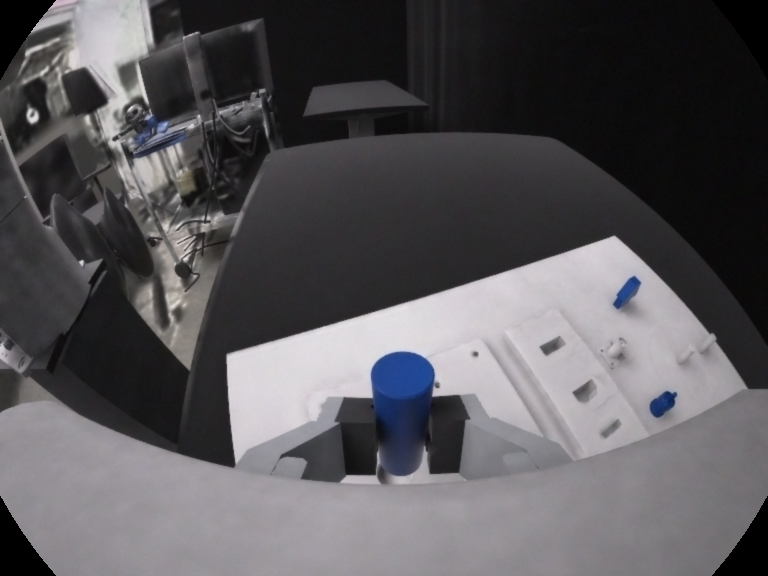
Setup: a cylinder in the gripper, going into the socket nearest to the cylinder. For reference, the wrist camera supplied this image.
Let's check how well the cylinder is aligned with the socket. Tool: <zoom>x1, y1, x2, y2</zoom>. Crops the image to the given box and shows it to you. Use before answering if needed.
<zoom>320, 370, 500, 550</zoom>
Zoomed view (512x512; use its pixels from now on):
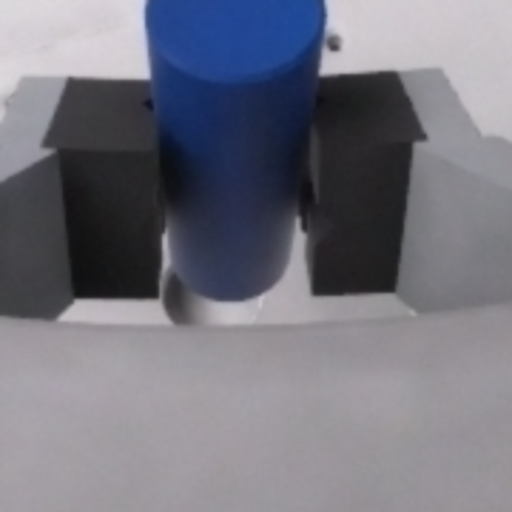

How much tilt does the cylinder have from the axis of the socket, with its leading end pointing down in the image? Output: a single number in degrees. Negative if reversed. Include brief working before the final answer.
Leading end at [230, 249]
30 mm back along its center line: [233, 127]
If it were straight, that would be at [234, 188]
The difference has a component of 63.1 px up in the image
At about 9.32 px/mm, that's 63.1 / 9.32 = 6.8 mm
Its back end leans asin(6.8 / 30) = 13° that way, so its leading end points down in the image
So: 13

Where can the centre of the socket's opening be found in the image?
[212, 291]

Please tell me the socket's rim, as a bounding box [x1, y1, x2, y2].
[162, 244, 262, 338]

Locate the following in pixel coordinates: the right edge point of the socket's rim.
[263, 289]

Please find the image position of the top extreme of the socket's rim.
[211, 244]

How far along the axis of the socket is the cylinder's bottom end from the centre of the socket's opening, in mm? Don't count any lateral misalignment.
Hard to tell when looking along the axis: probably 27 to 43 mm. A side view would help.

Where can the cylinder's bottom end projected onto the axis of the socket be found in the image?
[211, 249]

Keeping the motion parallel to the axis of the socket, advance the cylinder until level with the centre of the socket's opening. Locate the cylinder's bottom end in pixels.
[226, 291]
